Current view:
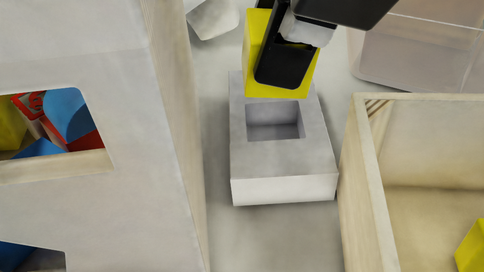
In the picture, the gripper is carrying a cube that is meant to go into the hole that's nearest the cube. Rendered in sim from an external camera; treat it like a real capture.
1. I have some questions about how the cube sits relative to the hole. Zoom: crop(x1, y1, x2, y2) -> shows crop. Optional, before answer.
crop(180, 20, 330, 170)
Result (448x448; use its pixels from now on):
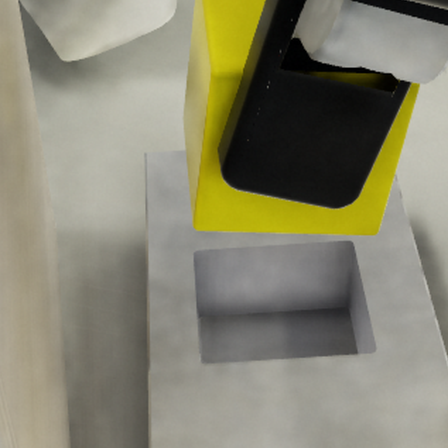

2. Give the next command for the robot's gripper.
Tilt the cube's back end 8.3° left and 2.0° farther from the camera, pivoting on its lower end. Shift the cube 0.8 mm right and 1.9 mm farther from the camera. Then push it straight in.

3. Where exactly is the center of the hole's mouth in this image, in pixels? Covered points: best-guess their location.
(280, 299)

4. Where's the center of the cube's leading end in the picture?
(276, 176)

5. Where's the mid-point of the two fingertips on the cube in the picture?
(264, 124)

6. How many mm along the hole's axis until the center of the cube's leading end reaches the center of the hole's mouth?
29.8 mm

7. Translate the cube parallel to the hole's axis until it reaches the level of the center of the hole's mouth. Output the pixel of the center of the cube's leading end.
(276, 306)
